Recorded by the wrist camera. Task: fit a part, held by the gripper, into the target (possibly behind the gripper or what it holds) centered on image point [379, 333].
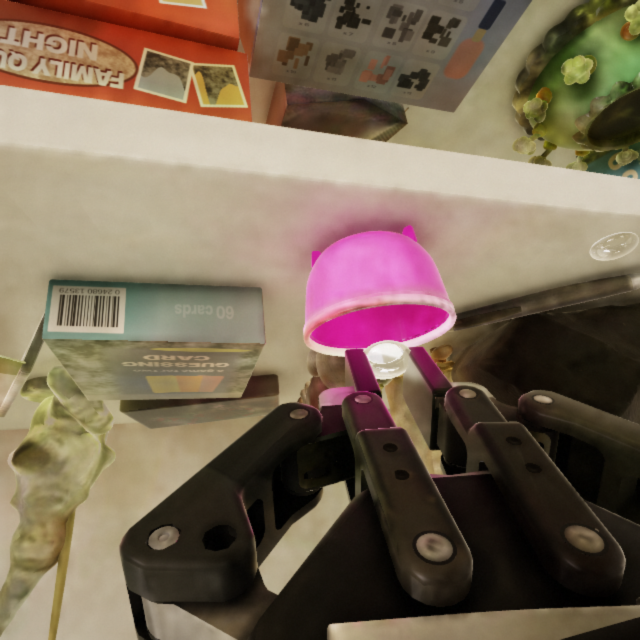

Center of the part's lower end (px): (384, 353)
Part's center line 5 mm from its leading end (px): (386, 364)
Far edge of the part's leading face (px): (386, 367)
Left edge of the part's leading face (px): (360, 357)
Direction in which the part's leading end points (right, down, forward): [-0.06, -0.74, 0.67]
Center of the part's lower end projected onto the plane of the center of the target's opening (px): (381, 333)
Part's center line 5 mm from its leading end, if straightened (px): (386, 366)

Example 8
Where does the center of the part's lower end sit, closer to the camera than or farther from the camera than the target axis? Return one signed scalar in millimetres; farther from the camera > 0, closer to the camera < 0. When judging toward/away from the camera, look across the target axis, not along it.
-0.2

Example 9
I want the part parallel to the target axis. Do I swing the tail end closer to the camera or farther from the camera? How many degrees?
21° farther

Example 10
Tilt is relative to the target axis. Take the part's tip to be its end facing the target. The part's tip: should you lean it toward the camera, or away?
toward
